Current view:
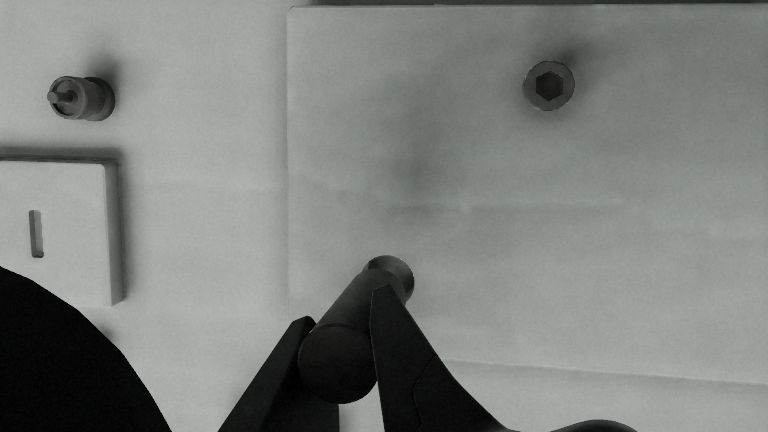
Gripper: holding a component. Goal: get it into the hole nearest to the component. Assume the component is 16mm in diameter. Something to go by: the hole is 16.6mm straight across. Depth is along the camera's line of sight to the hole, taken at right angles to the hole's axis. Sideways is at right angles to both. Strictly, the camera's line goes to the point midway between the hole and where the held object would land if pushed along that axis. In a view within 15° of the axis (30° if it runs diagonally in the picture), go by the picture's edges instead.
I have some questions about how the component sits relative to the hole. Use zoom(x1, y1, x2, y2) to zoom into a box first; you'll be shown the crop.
zoom(280, 210, 470, 400)
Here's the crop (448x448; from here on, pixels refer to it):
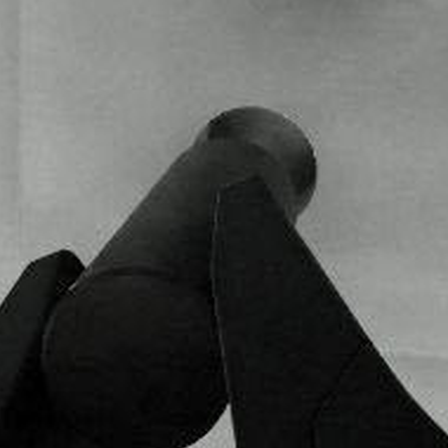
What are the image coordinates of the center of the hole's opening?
(252, 170)
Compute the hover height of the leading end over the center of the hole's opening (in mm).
24 mm
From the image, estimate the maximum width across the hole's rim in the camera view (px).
129 px
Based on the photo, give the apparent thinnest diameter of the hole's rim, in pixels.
123 px
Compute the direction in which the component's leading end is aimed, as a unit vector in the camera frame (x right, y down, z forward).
[0.14, -0.13, 0.98]
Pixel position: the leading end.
(228, 205)
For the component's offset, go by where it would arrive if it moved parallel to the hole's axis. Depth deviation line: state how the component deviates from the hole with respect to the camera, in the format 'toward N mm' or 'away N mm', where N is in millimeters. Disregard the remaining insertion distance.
toward 2 mm
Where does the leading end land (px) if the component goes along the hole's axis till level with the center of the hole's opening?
(257, 153)
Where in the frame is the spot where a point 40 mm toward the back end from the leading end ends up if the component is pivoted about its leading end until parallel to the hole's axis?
(154, 336)
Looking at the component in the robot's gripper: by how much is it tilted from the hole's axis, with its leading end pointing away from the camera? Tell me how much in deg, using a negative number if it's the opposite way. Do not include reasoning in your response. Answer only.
1.4
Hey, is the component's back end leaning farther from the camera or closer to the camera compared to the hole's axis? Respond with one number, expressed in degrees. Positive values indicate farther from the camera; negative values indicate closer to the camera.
-1.4
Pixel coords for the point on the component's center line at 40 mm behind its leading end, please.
(158, 326)
